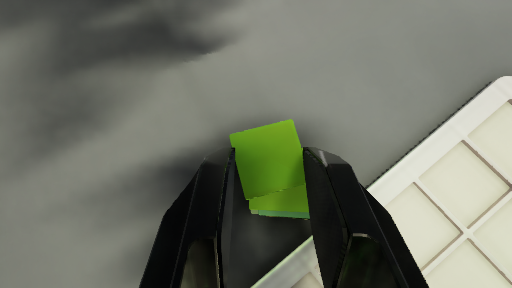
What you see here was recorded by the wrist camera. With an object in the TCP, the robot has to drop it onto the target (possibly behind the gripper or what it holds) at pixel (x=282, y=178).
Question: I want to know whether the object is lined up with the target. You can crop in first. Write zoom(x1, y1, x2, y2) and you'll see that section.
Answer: zoom(170, 80, 340, 250)
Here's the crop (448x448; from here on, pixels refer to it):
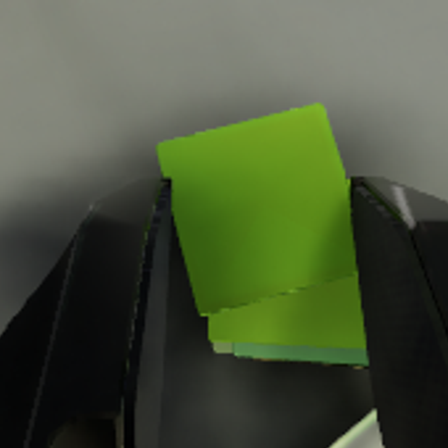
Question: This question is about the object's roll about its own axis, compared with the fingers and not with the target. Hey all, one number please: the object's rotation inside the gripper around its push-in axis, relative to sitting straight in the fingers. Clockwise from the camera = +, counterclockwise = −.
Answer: -17°
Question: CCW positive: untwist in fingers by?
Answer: -17°
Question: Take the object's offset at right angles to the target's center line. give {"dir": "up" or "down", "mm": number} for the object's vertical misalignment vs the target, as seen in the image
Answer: {"dir": "up", "mm": 7}
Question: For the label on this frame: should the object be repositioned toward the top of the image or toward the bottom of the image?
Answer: Bottom
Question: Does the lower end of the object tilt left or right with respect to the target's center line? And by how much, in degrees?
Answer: Can't tell exactly from this view: somewhere between 17 deg left and 13 deg right. I'd look again from closer, or from another side.
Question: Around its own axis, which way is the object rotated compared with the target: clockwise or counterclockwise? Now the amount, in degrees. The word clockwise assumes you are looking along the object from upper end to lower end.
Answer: Counterclockwise, 18 deg
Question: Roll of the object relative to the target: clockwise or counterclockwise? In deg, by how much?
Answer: Counterclockwise, 18 deg
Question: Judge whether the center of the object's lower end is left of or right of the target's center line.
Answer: Left
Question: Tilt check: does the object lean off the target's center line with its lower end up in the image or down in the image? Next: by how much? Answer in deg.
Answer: Hard to tell from this view: somewhere between 27 deg up and 4 deg down. A closer look or another angle would help.
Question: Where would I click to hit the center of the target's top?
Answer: (295, 259)
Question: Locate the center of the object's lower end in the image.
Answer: (261, 209)
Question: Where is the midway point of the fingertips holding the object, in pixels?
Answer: (264, 196)
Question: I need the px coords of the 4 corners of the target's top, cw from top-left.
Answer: (215, 174), (380, 178), (381, 350), (206, 342)
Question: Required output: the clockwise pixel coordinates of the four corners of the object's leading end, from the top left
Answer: (155, 149), (319, 107), (370, 270), (199, 317)
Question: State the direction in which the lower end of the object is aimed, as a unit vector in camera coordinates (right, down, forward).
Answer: [-0.03, 0.23, 0.97]
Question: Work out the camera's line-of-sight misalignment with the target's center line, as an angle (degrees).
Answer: 7 deg
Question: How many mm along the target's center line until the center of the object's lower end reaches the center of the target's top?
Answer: Unclear from nearly end-on: about 0 to 10 mm. A side view would settle it.
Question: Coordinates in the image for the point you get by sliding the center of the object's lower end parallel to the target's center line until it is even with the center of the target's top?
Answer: (263, 216)
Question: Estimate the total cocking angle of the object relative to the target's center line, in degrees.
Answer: 7 deg
